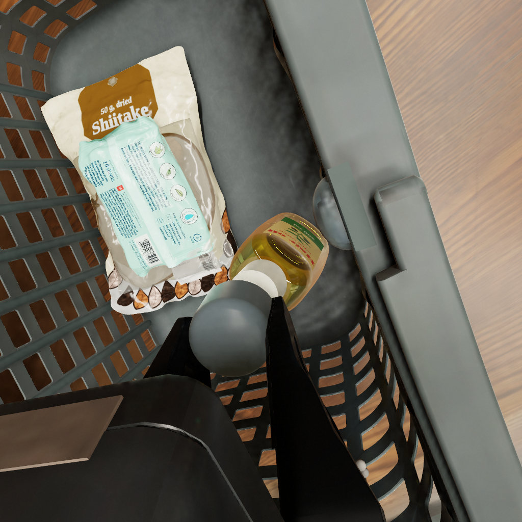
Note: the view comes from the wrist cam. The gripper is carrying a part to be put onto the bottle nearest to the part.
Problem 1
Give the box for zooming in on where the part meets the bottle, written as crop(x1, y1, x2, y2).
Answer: crop(180, 230, 330, 380)
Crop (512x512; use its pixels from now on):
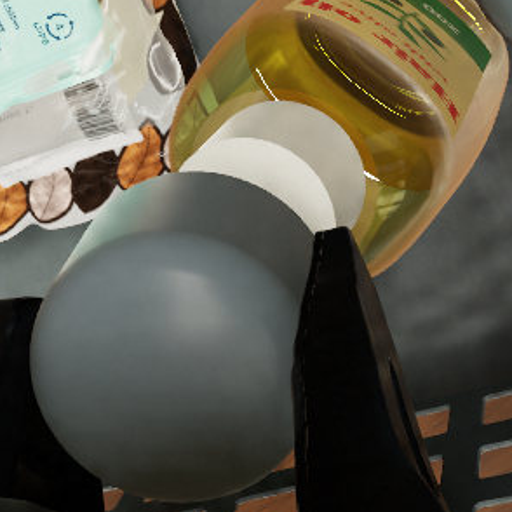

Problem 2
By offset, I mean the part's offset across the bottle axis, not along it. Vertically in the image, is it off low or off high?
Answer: High

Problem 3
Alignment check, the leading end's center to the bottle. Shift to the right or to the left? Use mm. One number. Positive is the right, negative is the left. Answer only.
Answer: -3.7

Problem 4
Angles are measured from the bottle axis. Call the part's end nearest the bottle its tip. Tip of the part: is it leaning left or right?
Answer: Left.

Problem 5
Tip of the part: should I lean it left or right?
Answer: Right.

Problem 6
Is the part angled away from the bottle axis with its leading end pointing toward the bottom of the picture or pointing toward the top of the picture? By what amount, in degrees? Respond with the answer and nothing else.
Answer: 1° up

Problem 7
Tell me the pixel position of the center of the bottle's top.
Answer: (246, 225)

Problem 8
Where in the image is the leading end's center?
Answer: (202, 296)

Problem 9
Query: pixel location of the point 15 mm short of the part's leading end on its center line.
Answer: (180, 350)

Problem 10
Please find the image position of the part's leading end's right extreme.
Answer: (334, 301)

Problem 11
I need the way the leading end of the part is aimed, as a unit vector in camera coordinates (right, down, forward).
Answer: [0.11, -0.27, 0.96]

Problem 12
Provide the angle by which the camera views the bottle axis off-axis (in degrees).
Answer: 26

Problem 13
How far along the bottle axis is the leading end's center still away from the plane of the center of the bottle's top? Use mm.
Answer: 33.3 mm

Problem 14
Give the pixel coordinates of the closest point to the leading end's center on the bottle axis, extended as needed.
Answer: (175, 311)

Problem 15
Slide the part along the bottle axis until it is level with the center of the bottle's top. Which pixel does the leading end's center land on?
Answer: (269, 212)
